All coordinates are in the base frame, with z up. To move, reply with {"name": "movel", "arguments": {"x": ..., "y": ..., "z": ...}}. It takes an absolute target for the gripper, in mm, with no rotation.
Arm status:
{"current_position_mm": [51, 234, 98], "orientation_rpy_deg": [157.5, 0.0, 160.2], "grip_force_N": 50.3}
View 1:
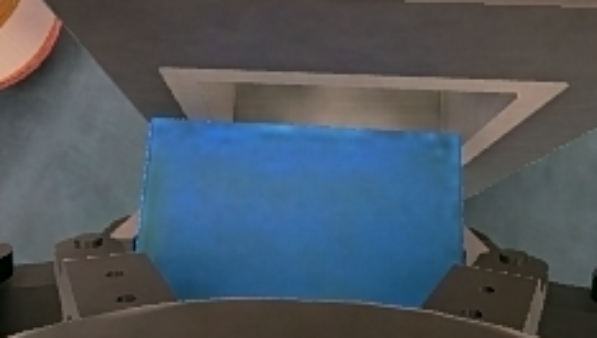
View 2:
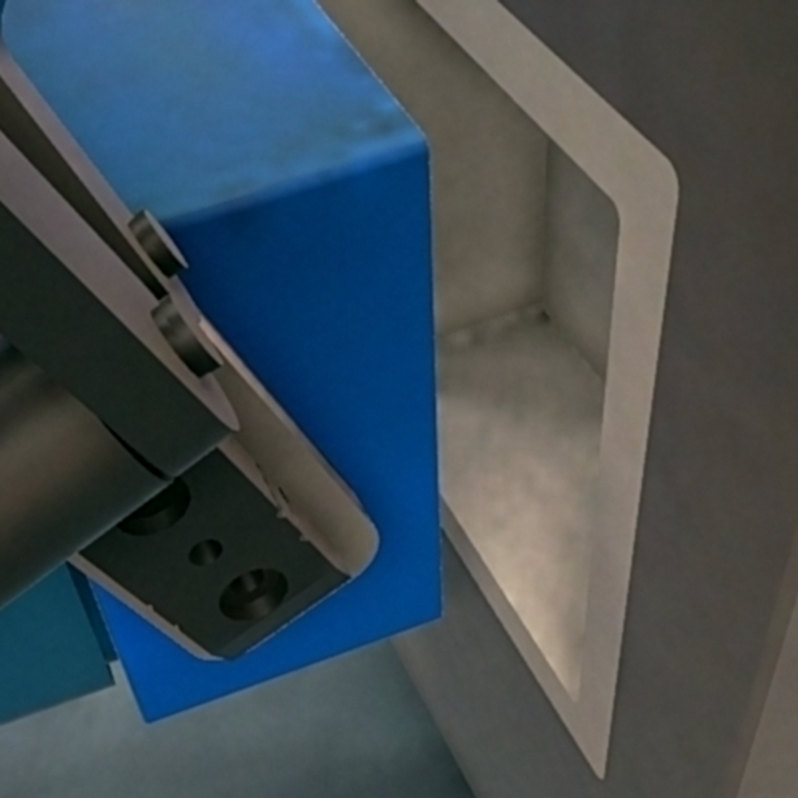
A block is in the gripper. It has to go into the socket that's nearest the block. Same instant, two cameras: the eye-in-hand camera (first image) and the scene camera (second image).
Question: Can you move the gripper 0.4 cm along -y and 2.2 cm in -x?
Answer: {"name": "movel", "arguments": {"x": 29, "y": 230, "z": 98}}
